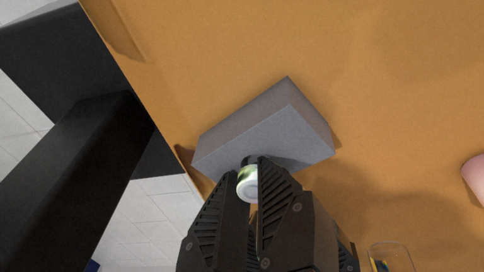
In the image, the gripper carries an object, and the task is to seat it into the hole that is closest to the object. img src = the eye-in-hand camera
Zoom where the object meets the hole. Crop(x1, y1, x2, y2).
crop(190, 130, 290, 230)
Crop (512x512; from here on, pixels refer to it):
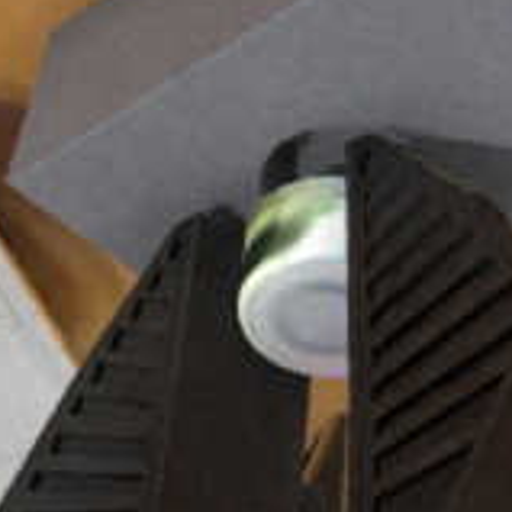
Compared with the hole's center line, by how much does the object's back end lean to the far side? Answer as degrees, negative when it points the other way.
-6
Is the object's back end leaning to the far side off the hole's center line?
no
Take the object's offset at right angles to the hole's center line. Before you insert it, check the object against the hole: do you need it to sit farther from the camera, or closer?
Closer
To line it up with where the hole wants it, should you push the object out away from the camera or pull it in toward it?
Pull in
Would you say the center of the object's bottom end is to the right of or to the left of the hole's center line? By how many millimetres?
left, 2 mm
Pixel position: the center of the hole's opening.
x=350, y=187
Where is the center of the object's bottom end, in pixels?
x=333, y=234
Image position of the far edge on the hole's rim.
x=347, y=244
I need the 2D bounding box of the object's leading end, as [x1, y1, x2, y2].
[247, 170, 420, 293]
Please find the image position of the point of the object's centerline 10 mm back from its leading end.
x=331, y=290
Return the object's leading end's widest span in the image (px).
174 px
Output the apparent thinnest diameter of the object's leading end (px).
123 px
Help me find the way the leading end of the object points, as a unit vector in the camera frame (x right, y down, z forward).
[0.07, -0.59, 0.80]
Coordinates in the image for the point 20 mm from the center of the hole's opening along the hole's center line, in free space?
x=344, y=313
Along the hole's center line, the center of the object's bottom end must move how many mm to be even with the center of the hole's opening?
3 mm
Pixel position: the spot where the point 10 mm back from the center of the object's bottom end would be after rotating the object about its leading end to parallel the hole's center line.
x=330, y=296
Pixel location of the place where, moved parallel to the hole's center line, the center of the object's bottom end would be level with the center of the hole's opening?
x=334, y=217
